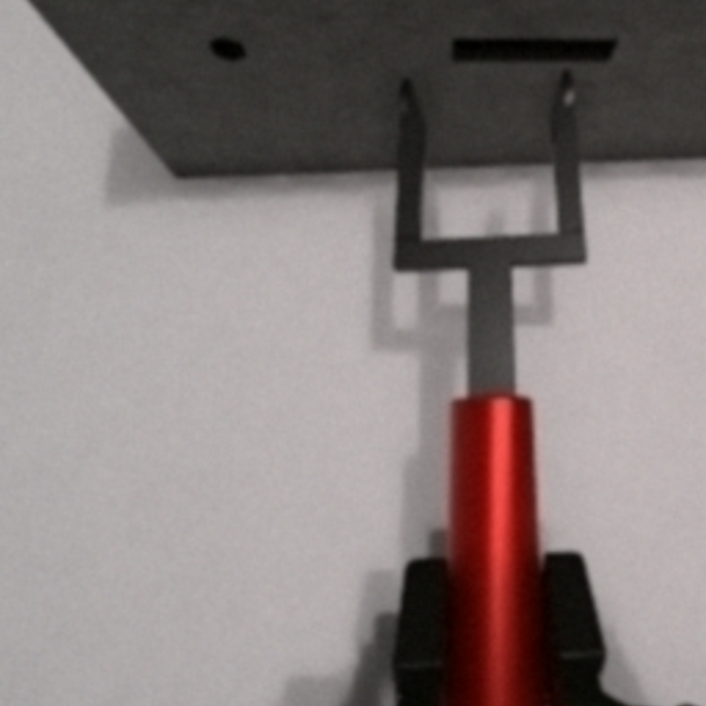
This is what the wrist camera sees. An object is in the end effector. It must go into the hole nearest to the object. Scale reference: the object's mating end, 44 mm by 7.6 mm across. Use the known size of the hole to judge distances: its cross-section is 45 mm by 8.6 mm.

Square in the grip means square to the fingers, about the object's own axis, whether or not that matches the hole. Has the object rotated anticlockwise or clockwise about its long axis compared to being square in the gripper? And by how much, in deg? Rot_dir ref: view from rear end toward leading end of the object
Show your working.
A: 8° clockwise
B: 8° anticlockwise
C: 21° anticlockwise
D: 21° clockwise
Across its leading end, its midline runs from (403, 81) to (570, 71)
Square in the fingers, that would run from (401, 73) to (569, 79)
So it's rolled about 8° anticlockwise
So: B
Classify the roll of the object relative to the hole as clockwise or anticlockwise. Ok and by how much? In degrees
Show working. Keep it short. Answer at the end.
Across its leading end, its midline runs from (403, 81) to (570, 71)
Matched to the hole, that would run from (400, 69) to (568, 82)
So it's rolled about 11° anticlockwise
So: Anticlockwise, 11°
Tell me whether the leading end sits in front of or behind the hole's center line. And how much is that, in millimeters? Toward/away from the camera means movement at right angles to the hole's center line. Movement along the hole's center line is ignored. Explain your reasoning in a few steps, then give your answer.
Leading end at (486, 76), hole at (535, 50)
Gap along the axis ≈ 7.2 mm
Pushed straight in, it lands at (483, 54)
Its miss has a component of 6.0 px toward the viewer
Scale that way ≈ 2.68 px/mm
Offset = 6.0 / 2.68 = 2.2 mm
So: In front, 2.2 mm
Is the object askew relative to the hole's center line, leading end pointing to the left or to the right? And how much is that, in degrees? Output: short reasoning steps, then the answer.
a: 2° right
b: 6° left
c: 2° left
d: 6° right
Leading end at (486, 76)
50 mm back along its center line: (489, 254)
If it were straight, that would be at (512, 251)
The difference has a component of 23.1 px to the left
At about 4.36 px/mm, that's 23.1 / 4.36 = 5.3 mm
Its rear end leans asin(5.3 / 50) = 6° that way, so its leading end points to the right
So: d
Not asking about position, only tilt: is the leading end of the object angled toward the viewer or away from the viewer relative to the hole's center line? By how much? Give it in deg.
Toward, 1°
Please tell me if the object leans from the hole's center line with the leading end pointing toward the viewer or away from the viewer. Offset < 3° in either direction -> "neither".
neither
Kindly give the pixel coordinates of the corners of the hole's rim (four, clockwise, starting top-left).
(452, 38), (619, 39), (609, 62), (451, 62)
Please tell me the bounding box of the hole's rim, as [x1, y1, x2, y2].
[451, 38, 619, 62]
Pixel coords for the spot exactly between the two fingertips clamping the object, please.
(494, 592)
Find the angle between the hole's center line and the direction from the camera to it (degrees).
48°
